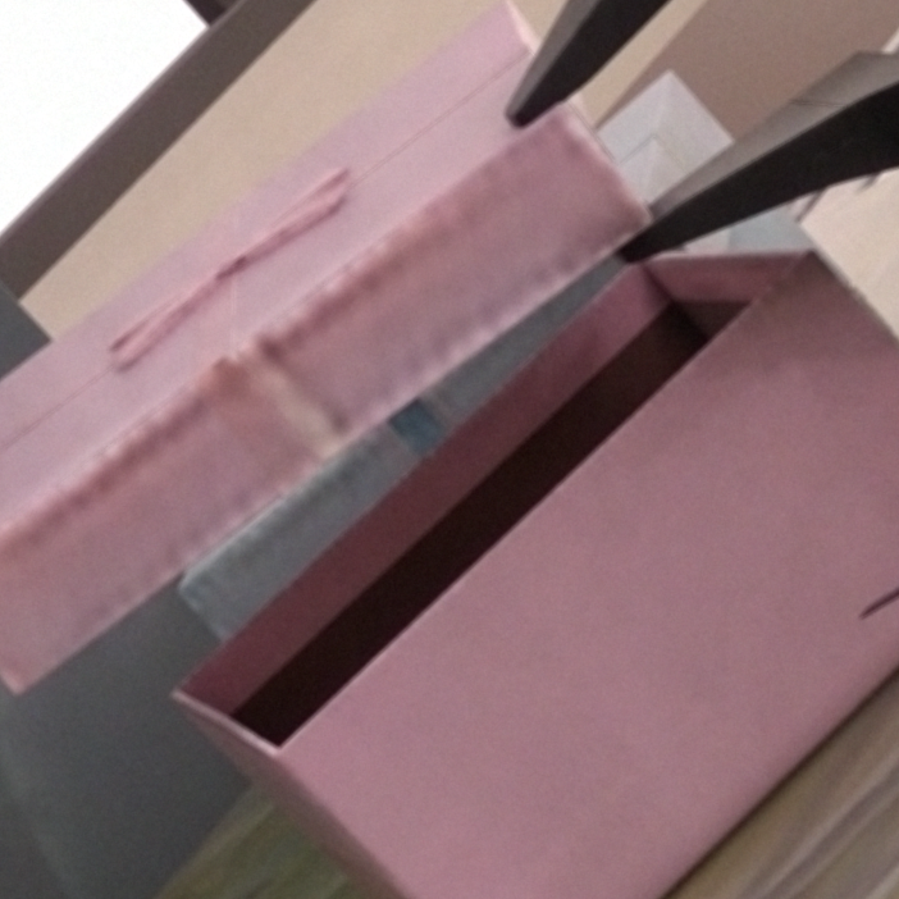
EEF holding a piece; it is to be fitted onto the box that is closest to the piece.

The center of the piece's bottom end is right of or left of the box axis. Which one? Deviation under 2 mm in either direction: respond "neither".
left
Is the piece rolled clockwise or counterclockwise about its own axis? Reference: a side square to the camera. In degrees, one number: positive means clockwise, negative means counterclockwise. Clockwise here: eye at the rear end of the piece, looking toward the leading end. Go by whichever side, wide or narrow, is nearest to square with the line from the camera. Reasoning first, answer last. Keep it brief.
Across its leading end, its midline runs from [31, 594] to [620, 152]
Square to the camera, that would run from [31, 604] to [614, 146]
So it's rolled about 7° clockwise
Final answer: +7
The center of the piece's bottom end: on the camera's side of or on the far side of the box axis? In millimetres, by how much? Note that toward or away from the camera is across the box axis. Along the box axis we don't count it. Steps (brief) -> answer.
Leading end at [323, 374], box at [470, 485]
Gap along the axis ≈ 39.4 mm
Pushed straight on, it lands at [449, 514]
Its miss has a component of 7.4 px towards the camera
Scale that way ≈ 0.79 px/mm
Offset = 7.4 / 0.79 = 9.4 mm
Final answer: camera's side, 9.4 mm
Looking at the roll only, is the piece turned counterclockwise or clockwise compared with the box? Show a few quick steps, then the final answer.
Across its leading end, its midline runs from [31, 594] to [620, 152]
Matched to the box, that would run from [36, 611] to [604, 143]
So it's rolled about 14° clockwise
Final answer: clockwise
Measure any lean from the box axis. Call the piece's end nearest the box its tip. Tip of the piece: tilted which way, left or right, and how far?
4° to the left
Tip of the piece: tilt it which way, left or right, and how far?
4° to the right
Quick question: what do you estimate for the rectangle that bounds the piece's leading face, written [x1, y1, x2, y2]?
[16, 92, 653, 699]
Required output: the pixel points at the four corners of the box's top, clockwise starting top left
[167, 695], [642, 249], [814, 246], [268, 762]
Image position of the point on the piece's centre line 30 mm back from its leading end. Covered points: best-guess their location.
[235, 262]
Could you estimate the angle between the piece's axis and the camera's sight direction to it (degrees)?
79 degrees
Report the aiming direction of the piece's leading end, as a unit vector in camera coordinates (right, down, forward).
[0.60, 0.77, 0.21]
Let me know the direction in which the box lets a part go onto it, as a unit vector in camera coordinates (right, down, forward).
[0.66, 0.73, 0.15]
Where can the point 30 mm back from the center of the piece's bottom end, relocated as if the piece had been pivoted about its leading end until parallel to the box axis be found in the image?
[226, 268]
